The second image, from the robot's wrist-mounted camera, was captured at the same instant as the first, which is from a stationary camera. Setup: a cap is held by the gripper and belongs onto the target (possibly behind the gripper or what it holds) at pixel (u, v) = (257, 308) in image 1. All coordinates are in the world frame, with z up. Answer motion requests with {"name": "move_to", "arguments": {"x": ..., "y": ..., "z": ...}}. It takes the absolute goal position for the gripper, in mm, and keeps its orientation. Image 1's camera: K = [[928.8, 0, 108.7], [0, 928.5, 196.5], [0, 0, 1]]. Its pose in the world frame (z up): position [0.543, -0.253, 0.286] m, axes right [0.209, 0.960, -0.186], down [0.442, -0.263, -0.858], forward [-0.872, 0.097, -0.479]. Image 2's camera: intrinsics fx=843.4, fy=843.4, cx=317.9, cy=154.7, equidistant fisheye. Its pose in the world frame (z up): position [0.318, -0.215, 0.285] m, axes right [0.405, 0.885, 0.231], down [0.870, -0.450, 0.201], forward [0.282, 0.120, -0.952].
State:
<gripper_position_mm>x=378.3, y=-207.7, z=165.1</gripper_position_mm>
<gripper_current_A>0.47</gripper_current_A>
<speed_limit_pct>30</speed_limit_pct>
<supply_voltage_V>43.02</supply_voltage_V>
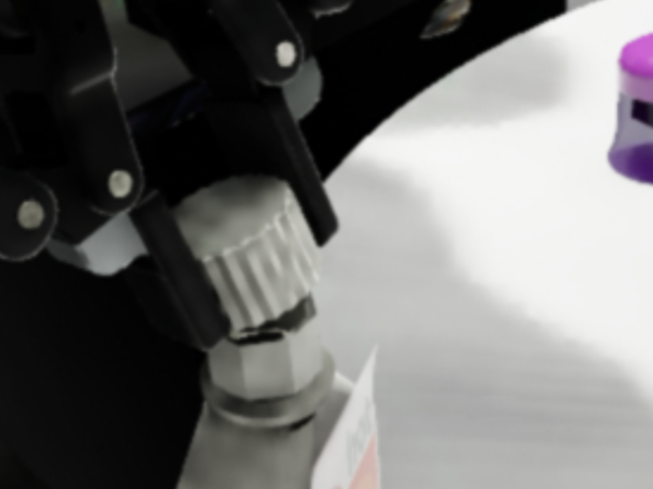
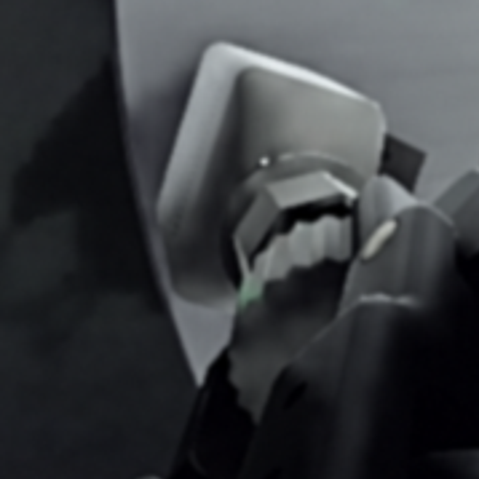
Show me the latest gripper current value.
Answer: 0.47 A
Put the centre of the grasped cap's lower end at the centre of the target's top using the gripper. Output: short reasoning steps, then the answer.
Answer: Now at x=378.3, y=-207.7, z=165.1
Move by x=-3.5, y=1.7, z=-9.8
x: 378.3 - 3.5 = 374.8
y: -207.7 + 1.7 = -206.0
z: 165.1 - 9.8 = 155.3
So: {"name": "move_to", "arguments": {"x": 374.8, "y": -206.0, "z": 155.3}}
